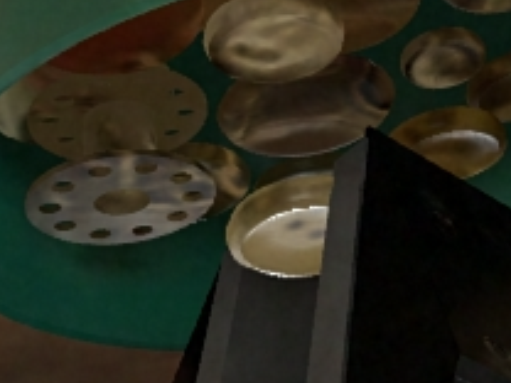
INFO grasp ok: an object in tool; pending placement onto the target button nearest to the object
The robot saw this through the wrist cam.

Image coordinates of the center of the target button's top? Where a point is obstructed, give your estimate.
[308, 114]

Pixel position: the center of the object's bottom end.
[307, 211]

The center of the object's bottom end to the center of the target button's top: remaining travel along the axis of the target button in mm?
9.9 mm

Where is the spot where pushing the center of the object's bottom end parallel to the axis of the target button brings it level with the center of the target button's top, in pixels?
[296, 139]

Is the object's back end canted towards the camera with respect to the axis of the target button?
Yes

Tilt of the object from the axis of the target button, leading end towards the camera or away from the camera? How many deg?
4.0 deg away

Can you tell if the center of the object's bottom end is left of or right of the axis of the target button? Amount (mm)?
2.0 mm left

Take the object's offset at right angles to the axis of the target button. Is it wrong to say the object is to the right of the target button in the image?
Yes

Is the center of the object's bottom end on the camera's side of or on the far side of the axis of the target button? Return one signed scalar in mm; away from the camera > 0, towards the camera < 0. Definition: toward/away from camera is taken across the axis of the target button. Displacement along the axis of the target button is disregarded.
5.5

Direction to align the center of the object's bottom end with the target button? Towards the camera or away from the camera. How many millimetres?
5.5 mm towards
